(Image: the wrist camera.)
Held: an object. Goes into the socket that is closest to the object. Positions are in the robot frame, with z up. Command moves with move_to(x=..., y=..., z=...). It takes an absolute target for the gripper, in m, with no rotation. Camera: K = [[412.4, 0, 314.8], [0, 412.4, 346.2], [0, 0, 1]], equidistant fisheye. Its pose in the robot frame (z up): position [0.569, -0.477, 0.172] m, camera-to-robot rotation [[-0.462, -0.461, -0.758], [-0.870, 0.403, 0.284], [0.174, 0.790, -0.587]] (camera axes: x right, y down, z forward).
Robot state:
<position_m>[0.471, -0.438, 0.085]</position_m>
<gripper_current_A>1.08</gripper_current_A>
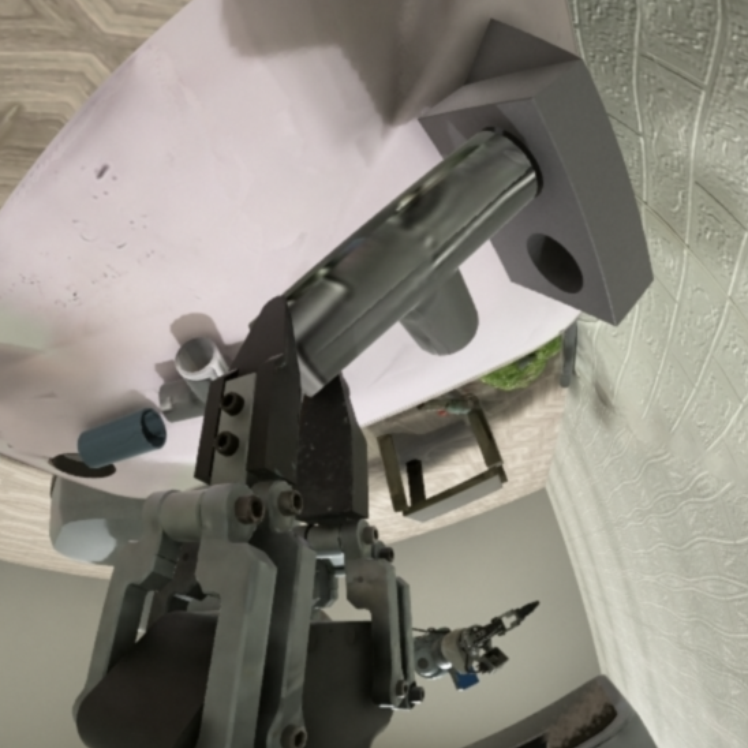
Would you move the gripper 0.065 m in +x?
move_to(x=0.536, y=-0.438, z=0.085)
